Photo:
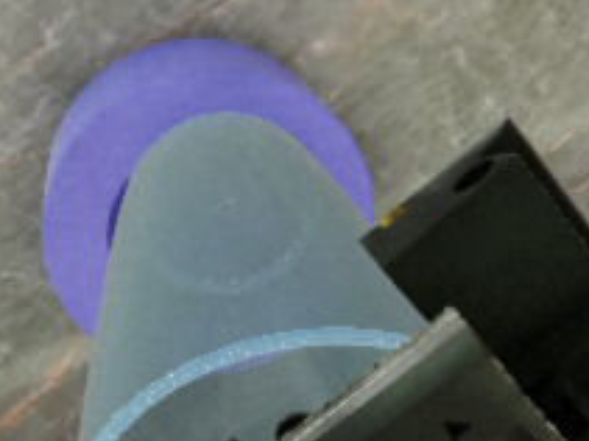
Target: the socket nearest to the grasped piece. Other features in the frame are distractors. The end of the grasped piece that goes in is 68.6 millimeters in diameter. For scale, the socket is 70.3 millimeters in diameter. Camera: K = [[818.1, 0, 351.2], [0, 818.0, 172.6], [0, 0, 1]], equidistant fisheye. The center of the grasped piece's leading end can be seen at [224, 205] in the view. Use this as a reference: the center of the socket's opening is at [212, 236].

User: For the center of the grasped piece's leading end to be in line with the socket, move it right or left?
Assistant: Left
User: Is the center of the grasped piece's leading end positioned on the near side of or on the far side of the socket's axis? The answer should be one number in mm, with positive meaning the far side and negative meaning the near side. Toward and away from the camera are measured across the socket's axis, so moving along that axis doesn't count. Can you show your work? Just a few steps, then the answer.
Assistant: Leading end at [224, 205], socket at [212, 236]
Gap along the axis ≈ 3.7 mm
Pushed straight in, it lands at [222, 201]
Its miss has a component of 29.3 px to the near side
Scale that way ≈ 2.74 px/mm
Offset = 29.3 / 2.74 = 10.7 mm
=> -10.7
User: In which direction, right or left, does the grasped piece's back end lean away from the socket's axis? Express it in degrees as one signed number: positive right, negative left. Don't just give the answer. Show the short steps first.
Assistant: Leading end at [224, 205]
50 mm back along its center line: [242, 281]
If it were straight, that would be at [253, 279]
The difference has a component of 11.2 px left
At about 3.71 px/mm, that's 11.2 / 3.71 = 3.0 mm
Its back end leans asin(3.0 / 50) = 3° that way, so its leading end points right
=> -3
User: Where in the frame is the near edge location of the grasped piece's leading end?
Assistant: [193, 116]
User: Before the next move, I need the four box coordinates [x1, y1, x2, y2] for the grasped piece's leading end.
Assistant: [126, 111, 321, 290]
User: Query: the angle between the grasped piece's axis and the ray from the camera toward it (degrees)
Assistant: 25 deg
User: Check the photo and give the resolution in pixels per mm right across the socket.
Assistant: 3.0
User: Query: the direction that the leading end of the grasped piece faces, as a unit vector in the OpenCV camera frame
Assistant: [-0.24, -0.37, 0.90]
